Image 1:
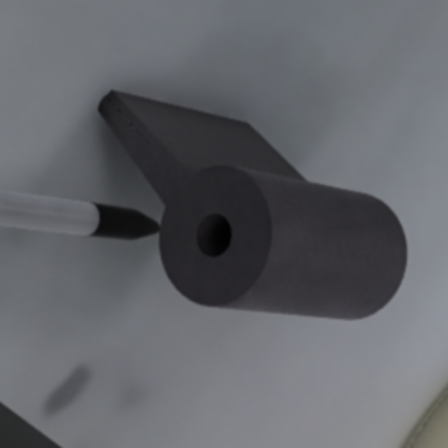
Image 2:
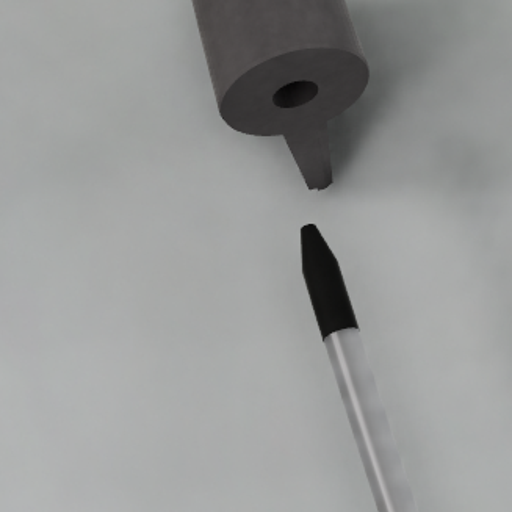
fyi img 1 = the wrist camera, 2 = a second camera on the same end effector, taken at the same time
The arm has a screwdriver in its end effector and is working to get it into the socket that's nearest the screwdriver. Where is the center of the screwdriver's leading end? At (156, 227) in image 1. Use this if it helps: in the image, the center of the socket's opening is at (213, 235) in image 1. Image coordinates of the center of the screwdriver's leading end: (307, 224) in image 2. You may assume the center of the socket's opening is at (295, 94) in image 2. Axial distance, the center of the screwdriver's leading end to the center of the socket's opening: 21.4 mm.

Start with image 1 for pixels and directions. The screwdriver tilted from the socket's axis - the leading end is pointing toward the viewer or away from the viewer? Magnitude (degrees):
Away, 1°
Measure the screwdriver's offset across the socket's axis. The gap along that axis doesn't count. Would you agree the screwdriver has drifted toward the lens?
Yes
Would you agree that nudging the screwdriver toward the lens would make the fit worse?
Yes
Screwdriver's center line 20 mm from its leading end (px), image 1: (61, 215)
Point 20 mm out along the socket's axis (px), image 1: (129, 222)
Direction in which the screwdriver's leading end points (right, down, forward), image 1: [0.65, 0.10, 0.75]
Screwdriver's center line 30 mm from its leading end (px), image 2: (380, 455)
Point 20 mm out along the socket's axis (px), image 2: (334, 221)
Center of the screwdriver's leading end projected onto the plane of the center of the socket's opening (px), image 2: (265, 83)
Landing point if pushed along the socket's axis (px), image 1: (246, 241)
